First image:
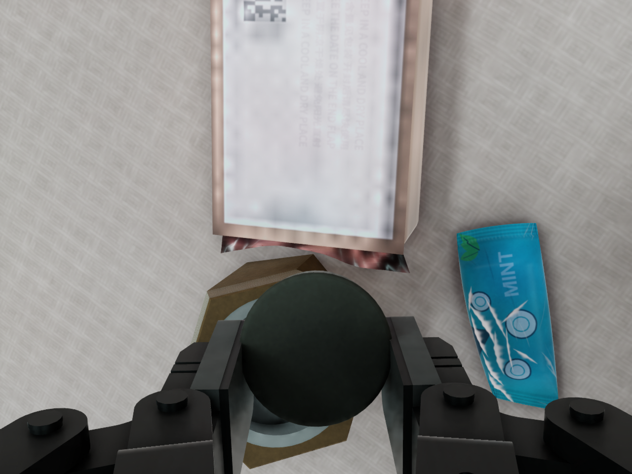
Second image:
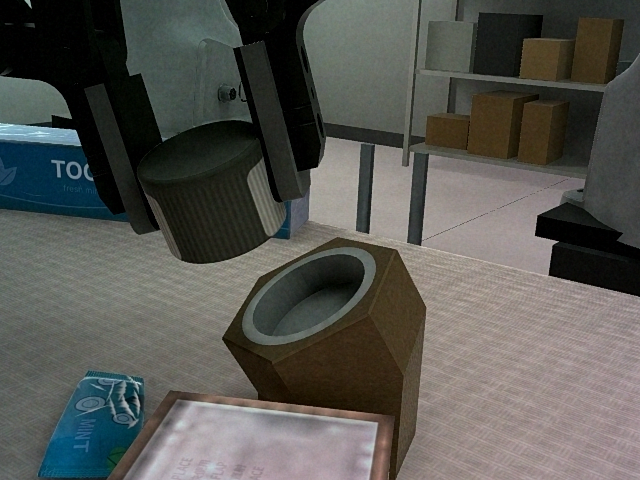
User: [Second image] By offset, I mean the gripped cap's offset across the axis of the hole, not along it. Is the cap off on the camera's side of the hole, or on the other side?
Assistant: the camera's side
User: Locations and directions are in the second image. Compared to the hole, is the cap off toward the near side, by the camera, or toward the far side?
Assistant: Toward the near side, 12 mm.
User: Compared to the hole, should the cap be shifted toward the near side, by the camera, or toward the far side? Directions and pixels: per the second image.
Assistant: Toward the far side, 12 mm.
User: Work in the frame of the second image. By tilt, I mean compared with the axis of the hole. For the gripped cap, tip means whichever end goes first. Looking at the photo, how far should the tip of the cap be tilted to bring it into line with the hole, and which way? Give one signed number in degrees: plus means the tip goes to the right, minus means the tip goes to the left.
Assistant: 9.6°
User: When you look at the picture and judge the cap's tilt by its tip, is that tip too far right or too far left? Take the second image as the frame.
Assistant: The tip is too far left.
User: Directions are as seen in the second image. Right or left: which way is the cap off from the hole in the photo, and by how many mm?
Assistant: Left, 9 mm
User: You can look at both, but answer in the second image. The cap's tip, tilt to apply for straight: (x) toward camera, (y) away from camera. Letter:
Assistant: x
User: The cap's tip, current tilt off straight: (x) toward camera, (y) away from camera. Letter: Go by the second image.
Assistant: y
